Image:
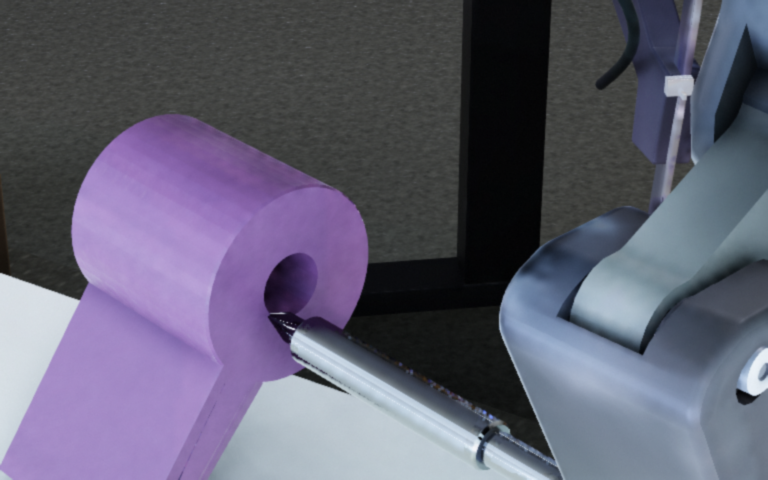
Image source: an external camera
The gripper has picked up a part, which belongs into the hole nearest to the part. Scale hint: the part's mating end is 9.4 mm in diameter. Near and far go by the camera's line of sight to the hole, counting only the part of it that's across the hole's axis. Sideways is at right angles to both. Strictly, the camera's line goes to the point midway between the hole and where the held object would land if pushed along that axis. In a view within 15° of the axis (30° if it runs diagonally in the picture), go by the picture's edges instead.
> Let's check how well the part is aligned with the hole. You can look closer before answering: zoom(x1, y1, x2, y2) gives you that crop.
zoom(150, 190, 360, 400)
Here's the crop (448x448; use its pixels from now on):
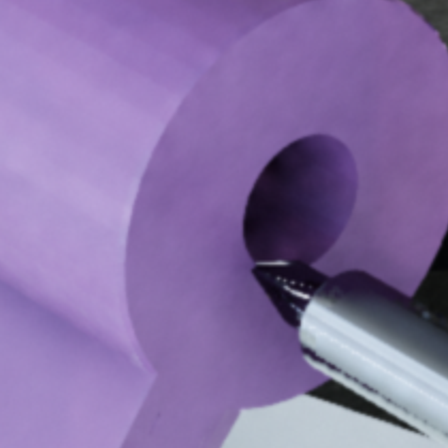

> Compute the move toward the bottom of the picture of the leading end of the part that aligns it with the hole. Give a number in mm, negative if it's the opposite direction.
-7.1

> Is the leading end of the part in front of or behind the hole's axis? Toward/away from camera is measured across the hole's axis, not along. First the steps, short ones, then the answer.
Leading end at (255, 269), hole at (301, 204)
Gap along the axis ≈ 0.7 mm
Pushed straight in, it lands at (250, 266)
Its miss has a component of 12.6 px toward the viewer
Scale that way ≈ 7.51 px/mm
Offset = 12.6 / 7.51 = 1.7 mm
Answer: In front

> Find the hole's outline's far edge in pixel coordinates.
(343, 229)

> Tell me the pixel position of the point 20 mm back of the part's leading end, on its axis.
(405, 357)

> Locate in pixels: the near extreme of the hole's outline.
(257, 178)

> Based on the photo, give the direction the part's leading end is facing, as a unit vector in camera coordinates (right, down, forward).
[-0.68, -0.35, 0.64]
